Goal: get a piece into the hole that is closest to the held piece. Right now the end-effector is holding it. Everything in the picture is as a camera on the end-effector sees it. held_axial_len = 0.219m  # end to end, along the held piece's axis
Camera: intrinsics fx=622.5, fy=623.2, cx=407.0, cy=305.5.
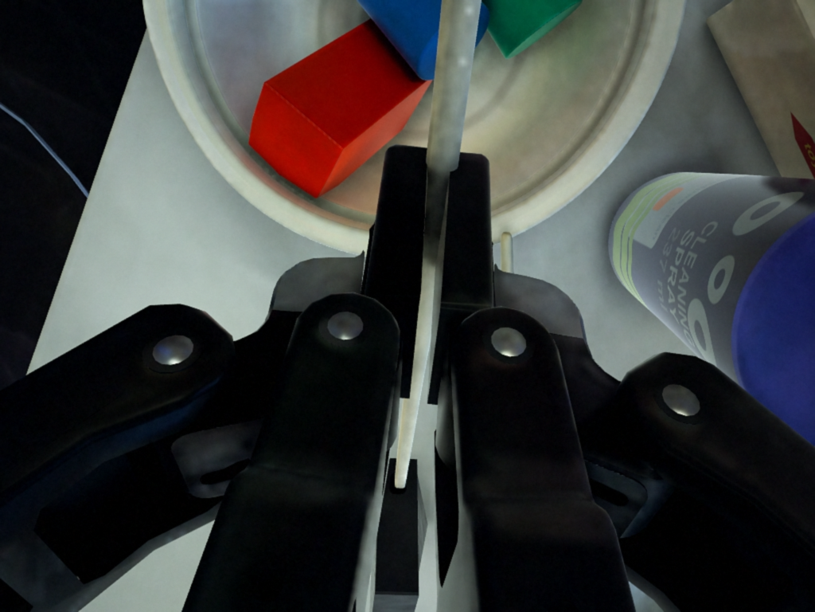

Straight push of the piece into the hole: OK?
Not yet. Tilt the piece's tail end 3.9° to the far side, pivoting on its leading end. Then slide it straight in.

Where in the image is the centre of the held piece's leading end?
(400, 479)

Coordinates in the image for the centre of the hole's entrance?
(398, 483)

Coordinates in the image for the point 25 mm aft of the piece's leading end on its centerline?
(404, 442)

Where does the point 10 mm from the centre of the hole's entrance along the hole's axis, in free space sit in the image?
(400, 467)

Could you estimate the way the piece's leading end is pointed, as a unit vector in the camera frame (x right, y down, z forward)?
[-0.06, 0.63, 0.78]

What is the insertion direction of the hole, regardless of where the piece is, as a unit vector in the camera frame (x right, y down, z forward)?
[-0.08, 0.68, 0.73]

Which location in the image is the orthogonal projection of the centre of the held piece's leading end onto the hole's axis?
(399, 478)

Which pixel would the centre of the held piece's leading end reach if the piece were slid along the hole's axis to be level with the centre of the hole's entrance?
(399, 484)
